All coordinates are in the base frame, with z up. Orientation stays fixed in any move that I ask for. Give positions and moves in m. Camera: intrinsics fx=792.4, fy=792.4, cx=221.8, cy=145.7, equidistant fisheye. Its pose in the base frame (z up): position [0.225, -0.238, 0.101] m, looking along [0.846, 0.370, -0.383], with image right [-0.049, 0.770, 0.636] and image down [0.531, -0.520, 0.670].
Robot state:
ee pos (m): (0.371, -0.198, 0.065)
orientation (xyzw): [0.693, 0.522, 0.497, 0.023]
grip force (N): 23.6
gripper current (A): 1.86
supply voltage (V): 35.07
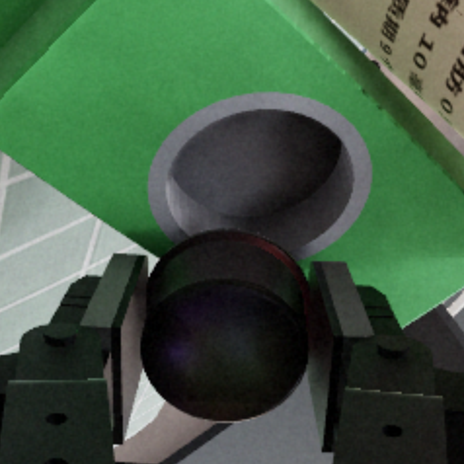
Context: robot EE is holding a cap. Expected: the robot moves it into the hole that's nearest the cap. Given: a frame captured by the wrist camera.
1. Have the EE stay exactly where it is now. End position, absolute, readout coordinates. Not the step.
(0.371, -0.198, 0.065)
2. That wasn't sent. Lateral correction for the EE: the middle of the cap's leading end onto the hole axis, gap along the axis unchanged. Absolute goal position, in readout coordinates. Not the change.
(0.348, -0.188, 0.061)
